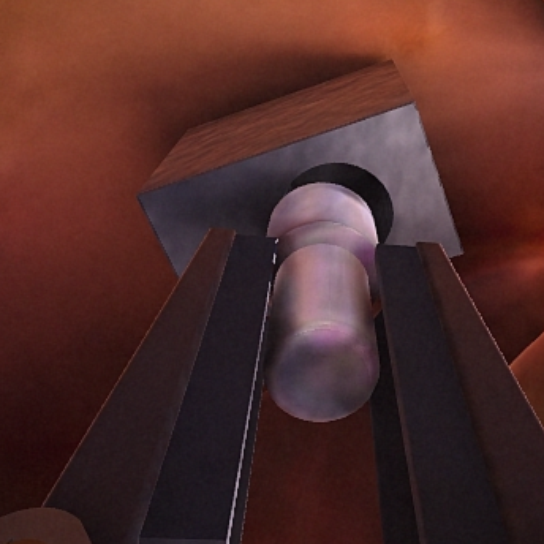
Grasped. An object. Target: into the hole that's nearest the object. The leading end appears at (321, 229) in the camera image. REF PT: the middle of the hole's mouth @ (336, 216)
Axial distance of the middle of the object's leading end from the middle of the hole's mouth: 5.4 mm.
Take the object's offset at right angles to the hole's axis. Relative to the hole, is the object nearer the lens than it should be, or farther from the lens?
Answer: Farther
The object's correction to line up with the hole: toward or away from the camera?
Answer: Toward
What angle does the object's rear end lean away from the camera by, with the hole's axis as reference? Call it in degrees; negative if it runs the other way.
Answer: -1
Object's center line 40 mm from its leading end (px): (321, 350)
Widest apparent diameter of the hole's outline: 115 px
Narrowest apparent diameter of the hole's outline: 103 px
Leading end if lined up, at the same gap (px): (336, 227)
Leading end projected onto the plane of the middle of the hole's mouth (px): (322, 218)
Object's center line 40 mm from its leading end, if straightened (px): (316, 353)
